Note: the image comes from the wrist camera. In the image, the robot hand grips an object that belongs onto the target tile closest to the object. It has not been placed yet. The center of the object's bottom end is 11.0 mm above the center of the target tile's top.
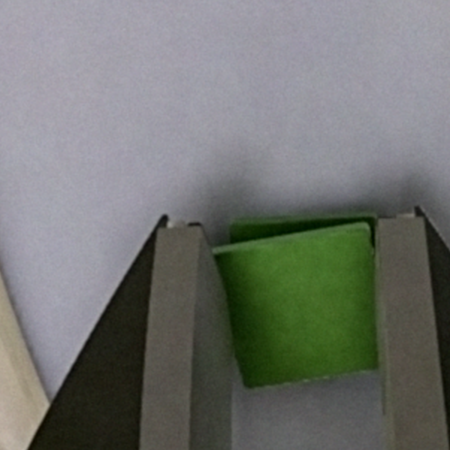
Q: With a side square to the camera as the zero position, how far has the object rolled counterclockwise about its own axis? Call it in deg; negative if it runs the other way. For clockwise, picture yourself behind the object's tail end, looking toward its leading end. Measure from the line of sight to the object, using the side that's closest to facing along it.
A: 16
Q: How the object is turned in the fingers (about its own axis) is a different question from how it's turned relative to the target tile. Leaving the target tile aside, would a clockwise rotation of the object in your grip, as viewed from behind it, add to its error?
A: No
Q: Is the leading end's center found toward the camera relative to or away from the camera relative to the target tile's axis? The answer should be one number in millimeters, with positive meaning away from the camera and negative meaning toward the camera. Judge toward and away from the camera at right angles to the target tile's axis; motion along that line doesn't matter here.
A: -2.0
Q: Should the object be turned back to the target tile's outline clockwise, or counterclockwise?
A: clockwise
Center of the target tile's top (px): (307, 287)
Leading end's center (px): (303, 305)
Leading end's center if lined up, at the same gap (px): (305, 316)
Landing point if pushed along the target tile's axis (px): (304, 277)
